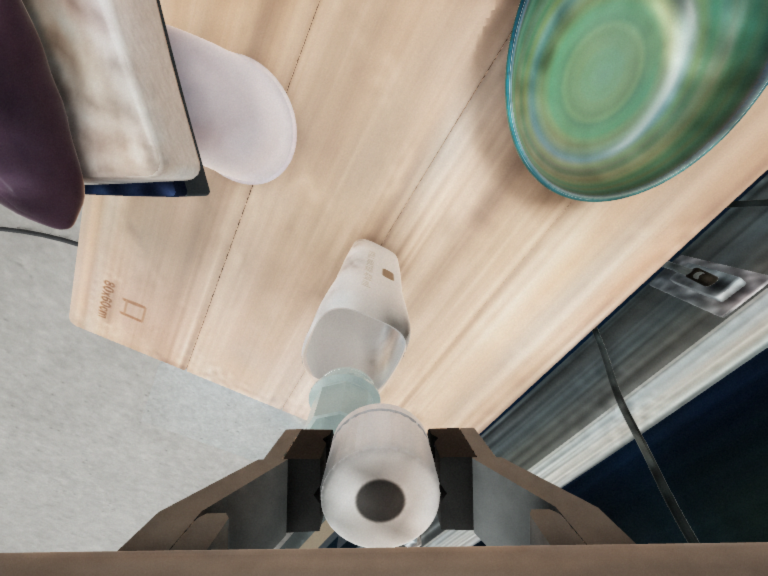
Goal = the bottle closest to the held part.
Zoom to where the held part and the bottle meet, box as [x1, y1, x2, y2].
[260, 290, 530, 560]
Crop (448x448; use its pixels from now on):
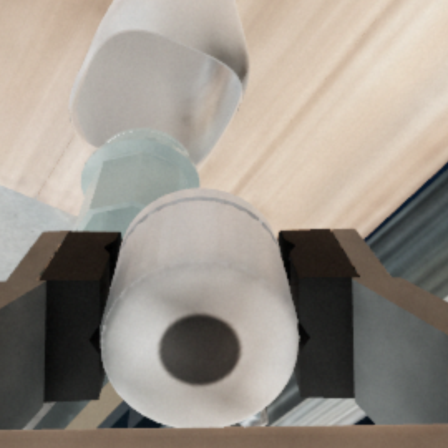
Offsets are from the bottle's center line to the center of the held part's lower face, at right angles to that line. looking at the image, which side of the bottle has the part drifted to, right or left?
right
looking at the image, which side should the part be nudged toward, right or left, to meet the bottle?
left
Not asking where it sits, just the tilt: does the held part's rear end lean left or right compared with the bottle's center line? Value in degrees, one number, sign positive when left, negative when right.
1
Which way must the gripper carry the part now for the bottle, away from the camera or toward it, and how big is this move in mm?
Away from the camera, 9 mm.
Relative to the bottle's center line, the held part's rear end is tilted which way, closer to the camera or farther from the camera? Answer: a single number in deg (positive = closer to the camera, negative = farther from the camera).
14
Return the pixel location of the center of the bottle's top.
[130, 243]
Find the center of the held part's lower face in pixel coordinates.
[200, 260]
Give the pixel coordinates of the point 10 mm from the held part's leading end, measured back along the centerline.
[199, 306]
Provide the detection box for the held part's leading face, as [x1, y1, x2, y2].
[120, 187, 279, 328]
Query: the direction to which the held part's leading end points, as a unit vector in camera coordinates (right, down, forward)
[-0.01, -0.15, 0.99]
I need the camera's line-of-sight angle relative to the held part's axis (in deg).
42
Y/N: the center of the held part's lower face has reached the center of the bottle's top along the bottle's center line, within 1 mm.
No
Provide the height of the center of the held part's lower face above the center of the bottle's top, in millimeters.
9
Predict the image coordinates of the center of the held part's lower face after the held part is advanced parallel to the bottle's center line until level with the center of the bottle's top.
[200, 220]
